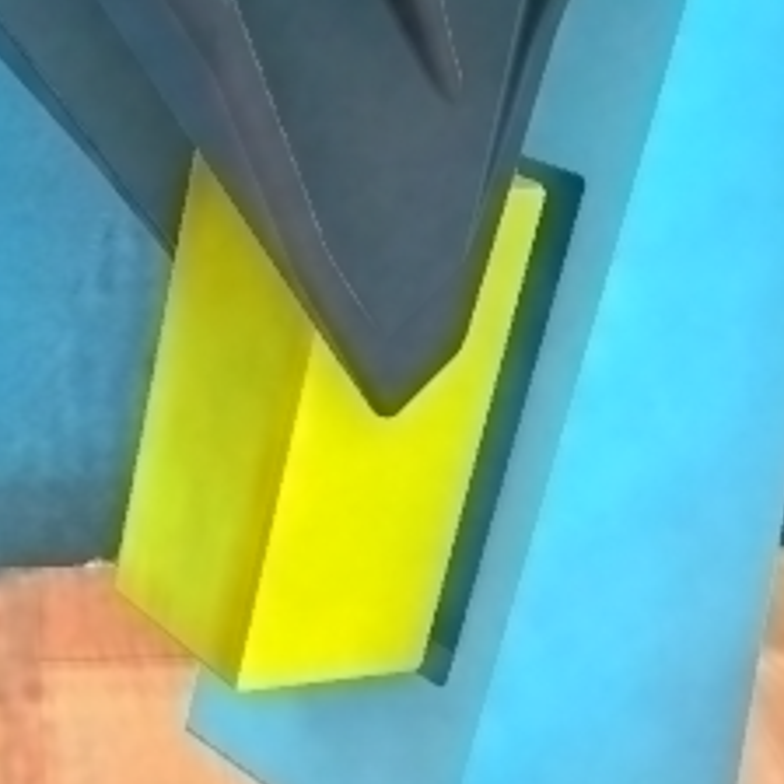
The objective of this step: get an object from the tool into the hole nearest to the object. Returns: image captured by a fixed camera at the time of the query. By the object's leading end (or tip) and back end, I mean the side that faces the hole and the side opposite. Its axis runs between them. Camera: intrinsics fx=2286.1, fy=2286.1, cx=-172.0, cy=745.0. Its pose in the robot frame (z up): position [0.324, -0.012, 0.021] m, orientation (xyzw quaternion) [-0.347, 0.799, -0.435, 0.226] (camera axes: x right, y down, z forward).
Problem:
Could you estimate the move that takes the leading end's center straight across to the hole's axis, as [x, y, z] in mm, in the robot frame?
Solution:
[0.2, 0.1, -0.8]

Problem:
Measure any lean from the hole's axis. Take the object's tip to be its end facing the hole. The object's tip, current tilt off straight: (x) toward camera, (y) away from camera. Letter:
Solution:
x

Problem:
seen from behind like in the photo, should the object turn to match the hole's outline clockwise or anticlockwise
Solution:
anticlockwise

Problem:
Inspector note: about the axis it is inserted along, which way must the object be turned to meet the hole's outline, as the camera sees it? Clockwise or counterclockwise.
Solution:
counterclockwise

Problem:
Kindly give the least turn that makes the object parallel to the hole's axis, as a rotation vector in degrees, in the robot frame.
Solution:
[3, -1, 3]

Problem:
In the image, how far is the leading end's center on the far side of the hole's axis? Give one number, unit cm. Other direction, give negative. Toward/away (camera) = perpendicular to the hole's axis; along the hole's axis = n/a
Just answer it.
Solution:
-0.04

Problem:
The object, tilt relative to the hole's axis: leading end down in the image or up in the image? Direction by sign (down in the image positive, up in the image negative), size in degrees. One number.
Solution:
-2

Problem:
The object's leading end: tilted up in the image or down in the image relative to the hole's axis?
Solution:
up

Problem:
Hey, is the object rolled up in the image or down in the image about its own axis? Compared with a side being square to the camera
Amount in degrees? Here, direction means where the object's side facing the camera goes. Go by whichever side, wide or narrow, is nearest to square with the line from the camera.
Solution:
23° down

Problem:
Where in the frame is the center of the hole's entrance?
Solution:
(421, 403)

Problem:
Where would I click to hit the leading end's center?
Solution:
(408, 398)

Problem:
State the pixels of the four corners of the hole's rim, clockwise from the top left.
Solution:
(398, 113), (588, 177), (444, 690), (283, 591)

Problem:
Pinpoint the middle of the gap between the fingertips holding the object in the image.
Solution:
(335, 328)

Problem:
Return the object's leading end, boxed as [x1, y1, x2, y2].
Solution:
[288, 117, 552, 672]

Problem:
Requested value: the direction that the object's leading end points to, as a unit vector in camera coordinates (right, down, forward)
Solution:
[0.90, -0.11, 0.41]

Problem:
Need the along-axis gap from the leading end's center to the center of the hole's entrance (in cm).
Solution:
0.26

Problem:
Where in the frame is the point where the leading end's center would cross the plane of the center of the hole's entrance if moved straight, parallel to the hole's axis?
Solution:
(424, 397)
